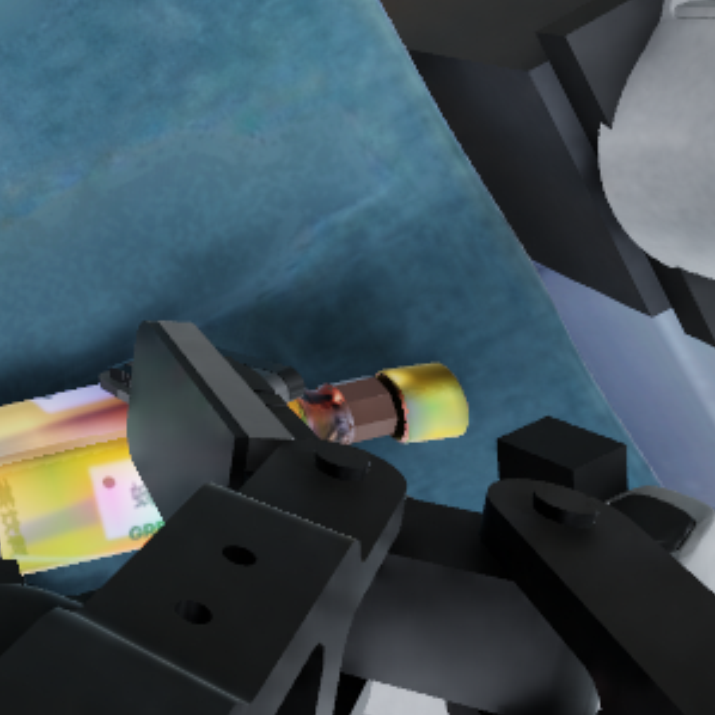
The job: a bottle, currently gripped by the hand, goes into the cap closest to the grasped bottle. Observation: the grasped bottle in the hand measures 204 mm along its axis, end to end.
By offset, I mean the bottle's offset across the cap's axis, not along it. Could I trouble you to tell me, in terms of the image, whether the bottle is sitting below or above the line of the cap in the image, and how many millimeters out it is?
Above, 1.6 mm

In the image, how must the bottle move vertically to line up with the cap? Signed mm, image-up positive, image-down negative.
-1.6 mm

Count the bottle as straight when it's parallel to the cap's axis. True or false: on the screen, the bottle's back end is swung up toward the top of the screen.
False

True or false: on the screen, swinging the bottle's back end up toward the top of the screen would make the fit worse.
False

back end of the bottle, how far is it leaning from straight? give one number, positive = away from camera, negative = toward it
-7°
